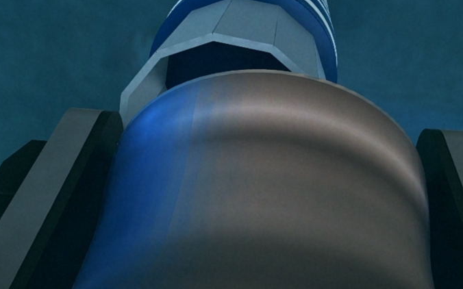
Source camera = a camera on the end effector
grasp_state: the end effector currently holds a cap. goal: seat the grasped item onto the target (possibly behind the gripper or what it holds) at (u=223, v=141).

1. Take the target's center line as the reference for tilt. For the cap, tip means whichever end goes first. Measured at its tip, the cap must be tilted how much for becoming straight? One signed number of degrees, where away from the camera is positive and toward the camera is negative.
+16.3°

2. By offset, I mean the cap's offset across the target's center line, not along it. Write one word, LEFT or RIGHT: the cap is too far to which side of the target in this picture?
RIGHT

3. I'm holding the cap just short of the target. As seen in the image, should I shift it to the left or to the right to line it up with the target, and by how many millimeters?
To the left, 8.5 mm
